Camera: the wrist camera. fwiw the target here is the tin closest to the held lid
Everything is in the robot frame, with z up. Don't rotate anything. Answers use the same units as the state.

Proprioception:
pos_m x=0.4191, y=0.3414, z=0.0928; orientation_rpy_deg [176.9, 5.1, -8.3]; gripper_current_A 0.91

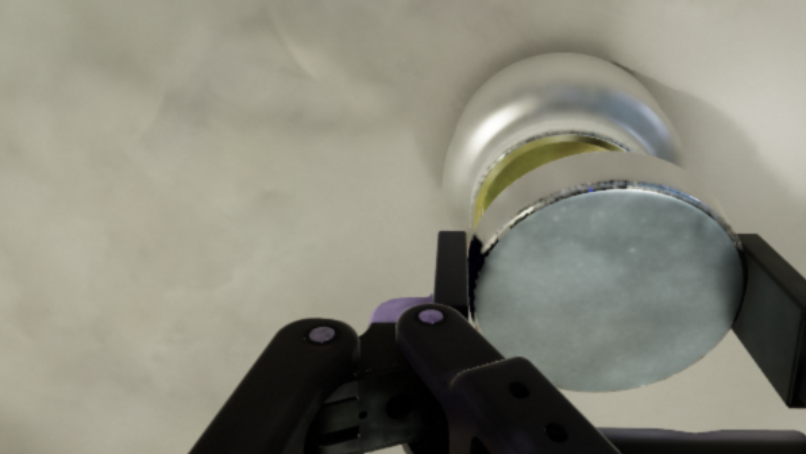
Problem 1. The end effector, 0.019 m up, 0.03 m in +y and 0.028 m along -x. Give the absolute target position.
x=0.3911, y=0.3714, z=0.1118

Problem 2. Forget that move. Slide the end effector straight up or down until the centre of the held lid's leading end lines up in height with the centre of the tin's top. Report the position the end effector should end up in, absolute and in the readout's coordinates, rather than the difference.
x=0.4191, y=0.3414, z=0.0572

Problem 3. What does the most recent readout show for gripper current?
0.91 A
